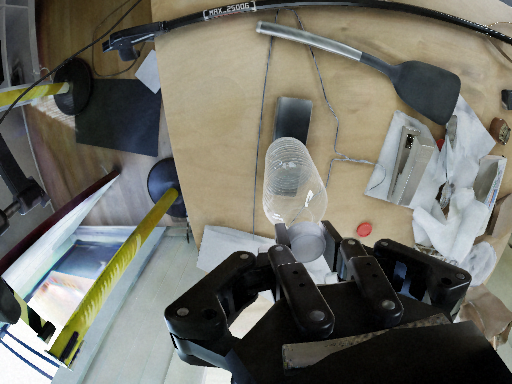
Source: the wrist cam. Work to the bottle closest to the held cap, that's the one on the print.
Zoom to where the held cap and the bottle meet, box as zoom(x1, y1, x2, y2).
zoom(240, 180, 340, 280)
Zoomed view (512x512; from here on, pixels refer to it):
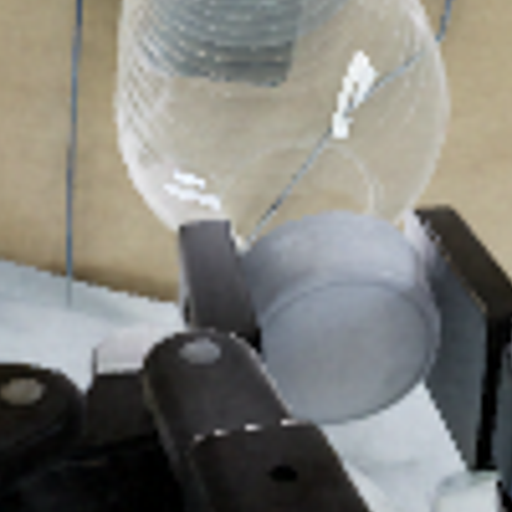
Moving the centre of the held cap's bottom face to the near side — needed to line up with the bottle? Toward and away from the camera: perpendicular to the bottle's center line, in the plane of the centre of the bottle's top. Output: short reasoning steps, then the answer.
Leading end at (324, 297), bottle at (299, 216)
Gap along the axis ≈ 31.7 mm
Pushed straight on, it lands at (303, 177)
Its miss has a component of 38.1 px to the near side
Scale that way ≈ 5.33 px/mm
Offset = 38.1 / 5.33 = 7.1 mm
Final answer: no
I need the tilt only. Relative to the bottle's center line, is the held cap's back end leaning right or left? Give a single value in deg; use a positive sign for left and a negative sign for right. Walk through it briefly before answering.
Leading end at (324, 297)
10 mm back along its center line: (337, 345)
If it were straight, that would be at (332, 344)
The difference has a component of 5.4 px right
At about 7.79 px/mm, that's 5.4 / 7.79 = 0.7 mm
Its back end leans asin(0.7 / 10) = 4° that way, so its leading end points left
Final answer: -4
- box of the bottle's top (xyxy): [214, 142, 384, 286]
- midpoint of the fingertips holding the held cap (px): (314, 274)
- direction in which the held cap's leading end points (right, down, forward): [-0.01, -0.45, 0.89]
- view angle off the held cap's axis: 39°
